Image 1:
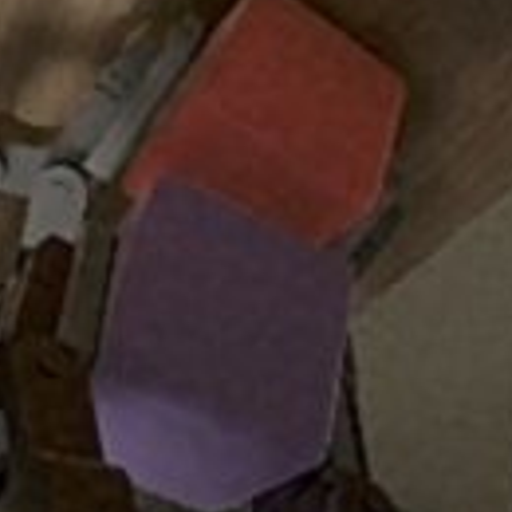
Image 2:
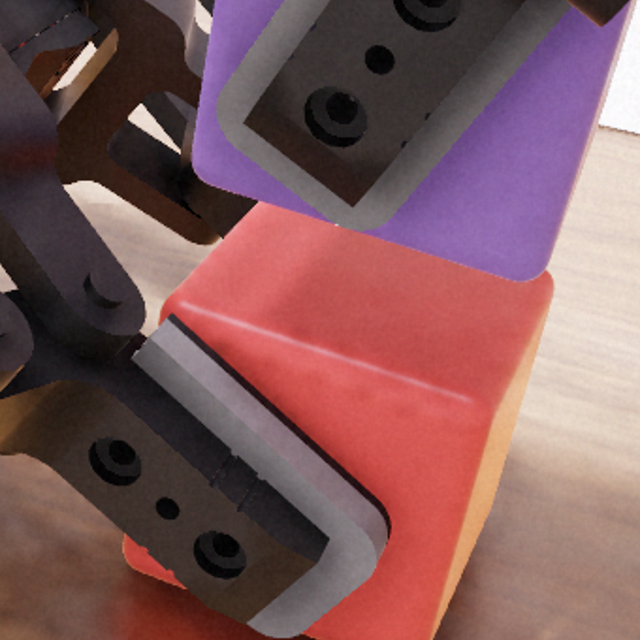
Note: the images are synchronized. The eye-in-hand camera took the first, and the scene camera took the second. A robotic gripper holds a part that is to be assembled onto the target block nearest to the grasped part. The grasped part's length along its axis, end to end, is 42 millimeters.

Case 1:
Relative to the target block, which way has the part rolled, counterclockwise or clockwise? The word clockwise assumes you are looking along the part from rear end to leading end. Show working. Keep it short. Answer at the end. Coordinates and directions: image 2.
Across its leading end, its midline runs from (243, 108) to (565, 207)
Matched to the target block, that would run from (246, 104) to (563, 211)
So it's rolled about 3° counterclockwise
Answer: Counterclockwise
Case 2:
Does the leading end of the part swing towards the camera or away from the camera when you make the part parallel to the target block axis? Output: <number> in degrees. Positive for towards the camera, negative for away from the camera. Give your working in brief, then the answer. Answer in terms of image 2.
Leading end at (401, 156)
10 mm back along its center line: (419, 84)
If it were straight, that would be at (419, 80)
The difference has a component of 3.4 px towards the camera
At about 3.11 px/mm, that's 3.4 / 3.11 = 1.1 mm
Its rear end leans asin(1.1 / 10) = 6° that way, so its leading end points away from the camera
Answer: +6
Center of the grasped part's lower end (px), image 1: (214, 263)
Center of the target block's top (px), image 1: (239, 201)
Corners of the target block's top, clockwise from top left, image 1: (206, 93), (374, 210), (265, 288), (117, 193)
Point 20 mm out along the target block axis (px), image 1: (209, 274)
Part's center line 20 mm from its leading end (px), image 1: (192, 350)
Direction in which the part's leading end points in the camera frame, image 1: [0.24, -0.82, 0.51]
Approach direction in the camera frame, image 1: [0.34, -0.78, 0.52]
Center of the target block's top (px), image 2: (372, 279)
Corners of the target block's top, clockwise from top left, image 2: (277, 175), (558, 264), (488, 407), (162, 296)
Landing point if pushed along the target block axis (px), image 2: (373, 280)
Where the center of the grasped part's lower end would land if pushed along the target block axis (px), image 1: (240, 200)
